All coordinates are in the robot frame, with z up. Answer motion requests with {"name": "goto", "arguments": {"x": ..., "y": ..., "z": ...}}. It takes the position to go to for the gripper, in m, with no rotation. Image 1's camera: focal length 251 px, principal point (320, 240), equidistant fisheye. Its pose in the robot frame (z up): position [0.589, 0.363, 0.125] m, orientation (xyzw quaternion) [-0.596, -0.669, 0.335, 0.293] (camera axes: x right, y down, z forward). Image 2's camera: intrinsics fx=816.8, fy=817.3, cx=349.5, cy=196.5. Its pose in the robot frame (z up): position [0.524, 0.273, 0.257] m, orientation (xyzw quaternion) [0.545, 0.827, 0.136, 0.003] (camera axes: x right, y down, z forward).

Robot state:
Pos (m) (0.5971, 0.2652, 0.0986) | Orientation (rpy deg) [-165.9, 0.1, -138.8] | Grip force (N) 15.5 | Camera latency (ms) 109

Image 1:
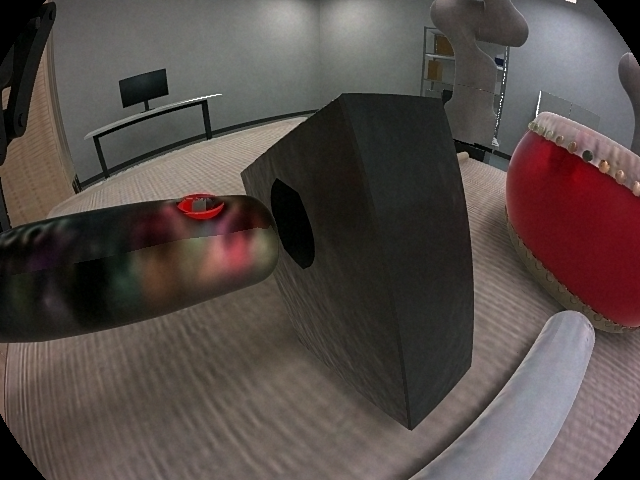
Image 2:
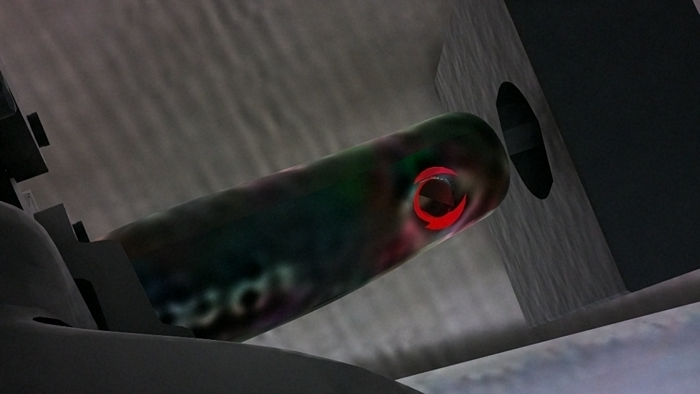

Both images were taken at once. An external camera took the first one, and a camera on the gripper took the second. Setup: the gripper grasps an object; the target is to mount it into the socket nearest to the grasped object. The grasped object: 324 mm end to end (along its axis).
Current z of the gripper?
0.0986
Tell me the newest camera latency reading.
109 ms
